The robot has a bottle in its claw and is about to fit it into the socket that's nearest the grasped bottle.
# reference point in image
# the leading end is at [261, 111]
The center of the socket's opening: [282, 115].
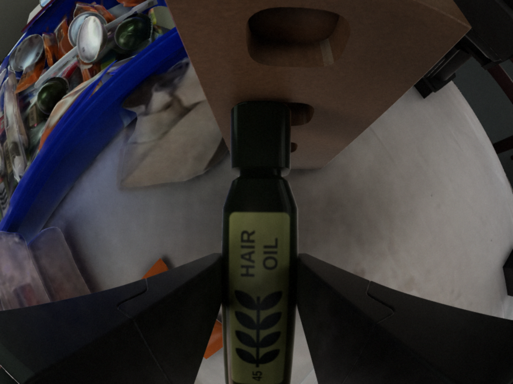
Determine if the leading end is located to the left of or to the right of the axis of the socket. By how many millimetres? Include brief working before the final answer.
Leading end at [261, 111], socket at [282, 115]
Gap along the axis ≈ 1.3 mm
Pushed straight in, it lands at [261, 108]
Its miss has a component of 21.5 px to the left
Scale that way ≈ 2.46 px/mm
Offset = 21.5 / 2.46 = 8.7 mm
Final answer: left, 8.7 mm
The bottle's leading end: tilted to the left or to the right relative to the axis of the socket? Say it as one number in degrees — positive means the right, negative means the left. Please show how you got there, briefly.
Leading end at [261, 111]
50 mm back along its center line: [260, 242]
If it were straight, that would be at [261, 242]
The difference has a component of 1.2 px to the left
At about 2.82 px/mm, that's 1.2 / 2.82 = 0.4 mm
Its rear end leans asin(0.4 / 50) = 0° that way
Final answer: 0
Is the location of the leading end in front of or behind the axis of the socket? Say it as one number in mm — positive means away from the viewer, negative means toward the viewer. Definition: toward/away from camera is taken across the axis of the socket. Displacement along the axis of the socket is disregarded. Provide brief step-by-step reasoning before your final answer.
Leading end at [261, 111], socket at [282, 115]
Gap along the axis ≈ 1.3 mm
Pushed straight in, it lands at [261, 108]
Its miss has a component of 7.2 px toward the viewer
Scale that way ≈ 1.12 px/mm
Offset = 7.2 / 1.12 = 6.4 mm
Final answer: -6.4
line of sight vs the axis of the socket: 63°
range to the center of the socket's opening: 9.6 cm
